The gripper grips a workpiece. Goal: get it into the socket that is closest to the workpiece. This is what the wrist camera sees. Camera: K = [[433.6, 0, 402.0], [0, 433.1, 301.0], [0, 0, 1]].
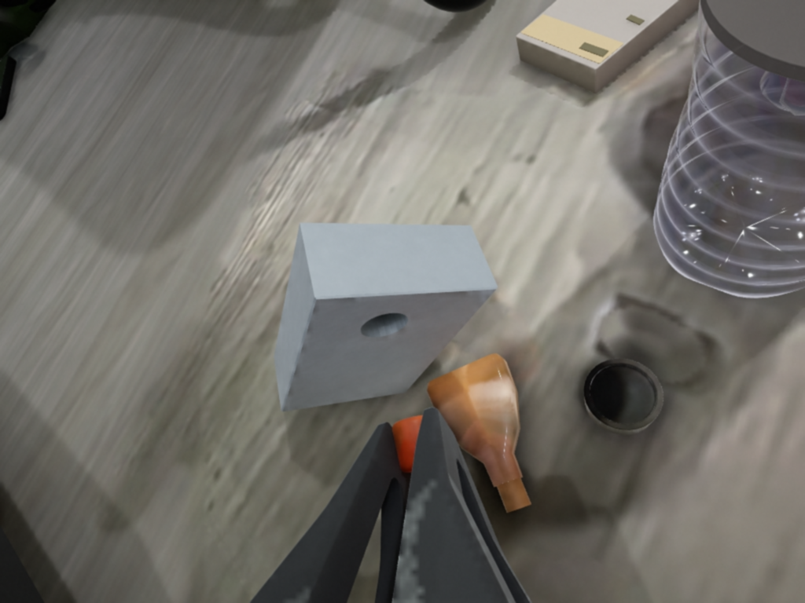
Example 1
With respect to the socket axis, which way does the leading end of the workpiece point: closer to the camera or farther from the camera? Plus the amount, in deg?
3° closer
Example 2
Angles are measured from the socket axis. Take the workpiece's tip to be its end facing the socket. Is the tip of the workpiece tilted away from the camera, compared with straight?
No
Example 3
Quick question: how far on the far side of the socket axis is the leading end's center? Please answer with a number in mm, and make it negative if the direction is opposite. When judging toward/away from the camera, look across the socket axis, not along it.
7.9
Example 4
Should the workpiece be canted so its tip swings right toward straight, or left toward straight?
Left
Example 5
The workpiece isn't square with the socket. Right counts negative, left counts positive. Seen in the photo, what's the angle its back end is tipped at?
4°
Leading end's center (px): (412, 420)
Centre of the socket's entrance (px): (384, 325)
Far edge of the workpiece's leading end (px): (413, 423)
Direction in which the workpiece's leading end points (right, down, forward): [-0.20, -0.88, 0.43]
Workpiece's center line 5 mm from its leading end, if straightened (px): (417, 437)
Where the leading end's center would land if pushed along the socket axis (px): (388, 335)
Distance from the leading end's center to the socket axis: 7.9 mm
